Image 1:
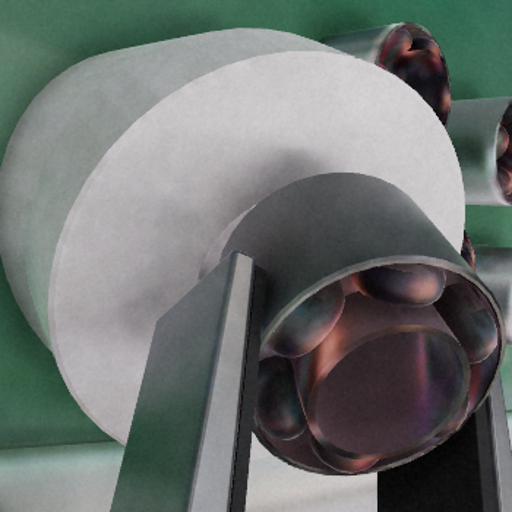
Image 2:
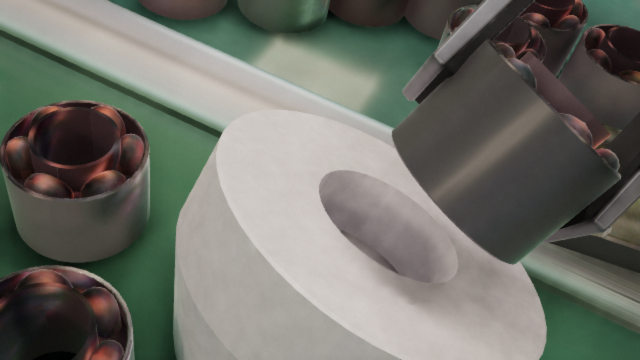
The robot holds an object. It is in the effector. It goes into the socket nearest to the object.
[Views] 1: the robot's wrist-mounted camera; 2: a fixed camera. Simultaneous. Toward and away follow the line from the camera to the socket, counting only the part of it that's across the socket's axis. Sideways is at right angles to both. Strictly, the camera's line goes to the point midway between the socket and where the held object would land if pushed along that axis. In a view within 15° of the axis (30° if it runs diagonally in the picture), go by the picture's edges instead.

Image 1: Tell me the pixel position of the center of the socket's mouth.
[288, 282]

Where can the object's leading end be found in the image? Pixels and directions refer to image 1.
[328, 275]

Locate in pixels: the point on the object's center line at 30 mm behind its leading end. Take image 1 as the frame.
[376, 368]

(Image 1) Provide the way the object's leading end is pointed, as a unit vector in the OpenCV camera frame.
[-0.28, -0.50, 0.82]

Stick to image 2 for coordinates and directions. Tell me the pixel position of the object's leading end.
[453, 195]

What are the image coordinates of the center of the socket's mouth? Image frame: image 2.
[389, 222]

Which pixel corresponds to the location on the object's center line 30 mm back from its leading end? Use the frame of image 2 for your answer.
[546, 112]

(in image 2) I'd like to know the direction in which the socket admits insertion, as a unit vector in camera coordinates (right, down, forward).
[-0.49, 0.75, 0.45]

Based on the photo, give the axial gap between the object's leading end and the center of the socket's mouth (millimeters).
22.2 mm

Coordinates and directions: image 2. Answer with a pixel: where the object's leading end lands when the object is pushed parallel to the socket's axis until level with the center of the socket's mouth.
[405, 256]

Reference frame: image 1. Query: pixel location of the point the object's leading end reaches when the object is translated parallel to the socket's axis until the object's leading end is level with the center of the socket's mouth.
[279, 232]

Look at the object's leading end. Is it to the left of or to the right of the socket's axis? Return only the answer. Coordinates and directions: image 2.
Right

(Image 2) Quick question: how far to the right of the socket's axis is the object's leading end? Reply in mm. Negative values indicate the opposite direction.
9.0

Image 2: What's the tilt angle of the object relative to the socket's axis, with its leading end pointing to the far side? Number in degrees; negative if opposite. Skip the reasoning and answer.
-9

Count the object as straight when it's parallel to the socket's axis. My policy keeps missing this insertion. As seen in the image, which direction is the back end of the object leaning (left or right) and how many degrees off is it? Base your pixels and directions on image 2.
Right, 11 degrees

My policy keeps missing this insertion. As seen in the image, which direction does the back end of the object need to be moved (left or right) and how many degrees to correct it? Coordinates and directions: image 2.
Left, 11 degrees

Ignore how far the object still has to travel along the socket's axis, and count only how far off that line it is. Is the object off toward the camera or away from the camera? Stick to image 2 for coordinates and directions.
toward the camera

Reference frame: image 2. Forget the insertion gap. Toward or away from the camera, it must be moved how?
Away from the camera

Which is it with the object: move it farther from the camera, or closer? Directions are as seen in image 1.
Move it farther from the camera, 12.0 mm.

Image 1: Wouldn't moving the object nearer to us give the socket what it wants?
No

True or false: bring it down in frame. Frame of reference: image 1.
True

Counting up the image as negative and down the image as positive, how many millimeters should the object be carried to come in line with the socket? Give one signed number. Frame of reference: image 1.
+7.1 mm
